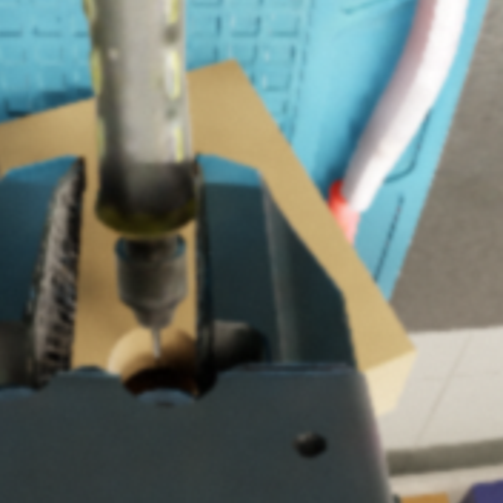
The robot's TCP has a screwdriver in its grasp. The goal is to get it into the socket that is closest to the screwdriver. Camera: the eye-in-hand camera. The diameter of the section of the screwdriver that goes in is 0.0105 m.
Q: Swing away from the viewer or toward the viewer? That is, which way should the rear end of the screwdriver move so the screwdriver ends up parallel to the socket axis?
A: Toward

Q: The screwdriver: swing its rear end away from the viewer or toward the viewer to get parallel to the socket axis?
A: Toward

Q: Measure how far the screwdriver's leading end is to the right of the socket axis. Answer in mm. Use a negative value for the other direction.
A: 0.2

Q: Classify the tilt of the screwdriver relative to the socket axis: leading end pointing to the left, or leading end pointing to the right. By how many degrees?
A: Right, 1 degree

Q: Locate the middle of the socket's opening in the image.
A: [157, 366]

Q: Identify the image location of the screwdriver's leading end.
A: [157, 356]

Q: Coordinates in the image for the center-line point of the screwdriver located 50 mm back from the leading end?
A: [138, 61]

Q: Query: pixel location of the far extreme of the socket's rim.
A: [154, 324]

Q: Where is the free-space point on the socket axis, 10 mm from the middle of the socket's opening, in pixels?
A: [155, 336]

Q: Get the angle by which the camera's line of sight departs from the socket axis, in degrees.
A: 27 degrees

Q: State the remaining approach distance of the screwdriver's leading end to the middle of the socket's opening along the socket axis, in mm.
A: 3.6 mm

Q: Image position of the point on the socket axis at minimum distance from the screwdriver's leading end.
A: [156, 355]

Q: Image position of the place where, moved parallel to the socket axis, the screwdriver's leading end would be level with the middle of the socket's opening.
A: [158, 366]

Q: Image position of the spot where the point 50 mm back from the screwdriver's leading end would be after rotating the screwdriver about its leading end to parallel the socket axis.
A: [147, 151]

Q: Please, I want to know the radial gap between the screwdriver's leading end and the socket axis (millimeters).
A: 0.2 mm
